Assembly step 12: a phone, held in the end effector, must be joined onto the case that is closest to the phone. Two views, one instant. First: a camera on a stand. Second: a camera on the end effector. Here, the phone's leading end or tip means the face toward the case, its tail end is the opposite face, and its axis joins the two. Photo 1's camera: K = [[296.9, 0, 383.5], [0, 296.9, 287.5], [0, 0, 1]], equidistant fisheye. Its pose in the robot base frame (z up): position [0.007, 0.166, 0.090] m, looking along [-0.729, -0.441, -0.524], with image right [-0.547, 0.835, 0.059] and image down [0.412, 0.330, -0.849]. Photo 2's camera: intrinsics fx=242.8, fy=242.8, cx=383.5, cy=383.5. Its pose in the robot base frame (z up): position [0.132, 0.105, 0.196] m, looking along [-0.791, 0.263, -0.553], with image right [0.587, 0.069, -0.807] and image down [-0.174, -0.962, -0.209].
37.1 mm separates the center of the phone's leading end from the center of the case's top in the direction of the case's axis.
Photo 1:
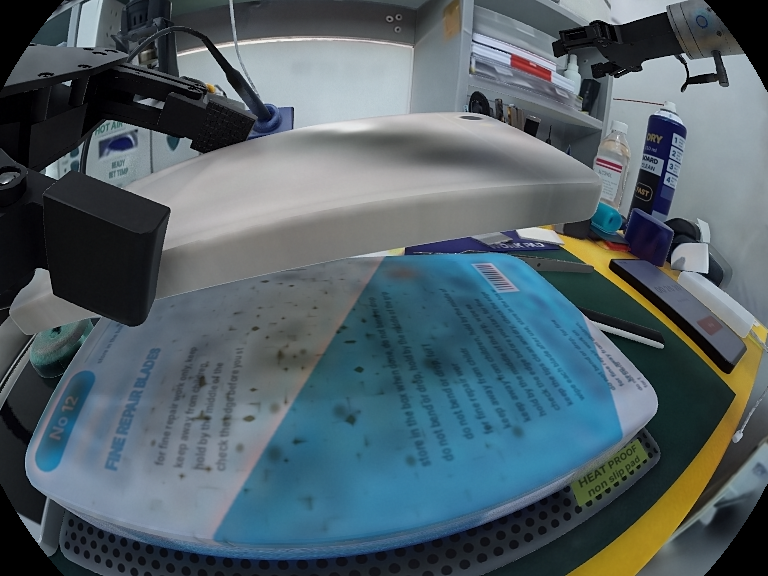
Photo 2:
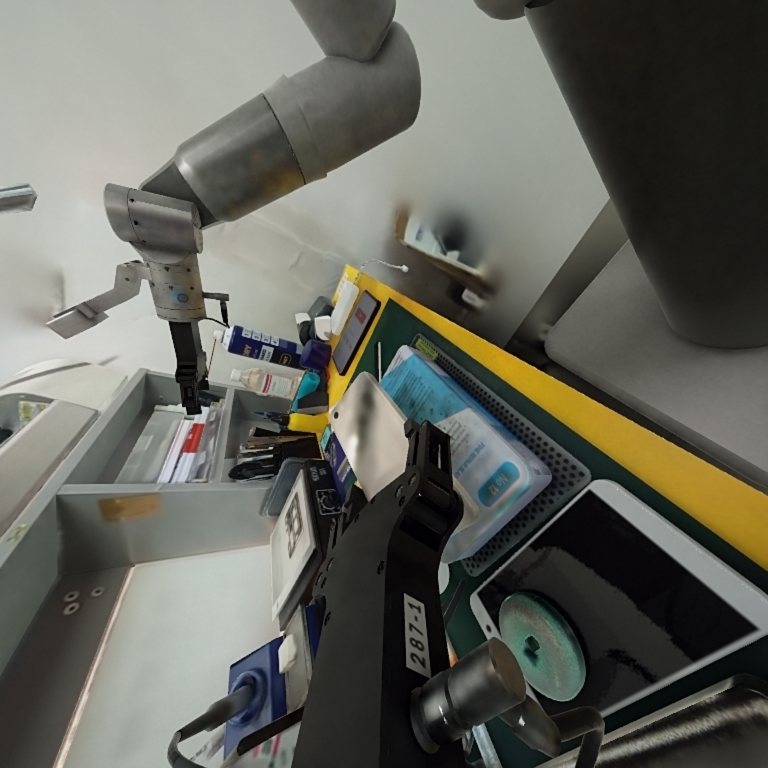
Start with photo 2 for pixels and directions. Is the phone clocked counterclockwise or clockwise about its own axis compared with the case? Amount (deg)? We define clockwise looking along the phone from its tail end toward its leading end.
clockwise, 0.5°
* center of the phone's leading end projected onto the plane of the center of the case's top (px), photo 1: (275, 319)
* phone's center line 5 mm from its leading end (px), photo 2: (383, 451)
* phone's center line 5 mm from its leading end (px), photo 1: (252, 179)
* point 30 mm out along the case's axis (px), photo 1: (333, 237)
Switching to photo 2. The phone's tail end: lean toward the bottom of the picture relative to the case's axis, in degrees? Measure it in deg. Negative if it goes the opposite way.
-1.3
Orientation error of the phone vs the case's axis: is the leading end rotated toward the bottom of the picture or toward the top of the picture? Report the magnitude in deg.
down, 1.3°
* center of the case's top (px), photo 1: (336, 340)
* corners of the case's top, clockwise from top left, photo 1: (136, 272), (514, 252), (669, 403), (12, 475)
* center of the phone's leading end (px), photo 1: (258, 197)
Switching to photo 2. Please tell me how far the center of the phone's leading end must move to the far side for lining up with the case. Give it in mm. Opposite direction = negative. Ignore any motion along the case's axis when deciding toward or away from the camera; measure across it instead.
+6.0
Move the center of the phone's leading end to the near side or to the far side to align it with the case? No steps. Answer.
far side
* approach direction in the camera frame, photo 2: [0.81, 0.21, 0.55]
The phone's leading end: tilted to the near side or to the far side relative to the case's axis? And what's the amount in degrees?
far side, 13.7°
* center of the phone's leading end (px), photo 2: (387, 452)
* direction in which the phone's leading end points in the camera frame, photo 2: [0.64, 0.25, 0.72]
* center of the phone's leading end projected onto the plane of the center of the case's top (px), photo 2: (420, 454)
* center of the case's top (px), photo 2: (417, 431)
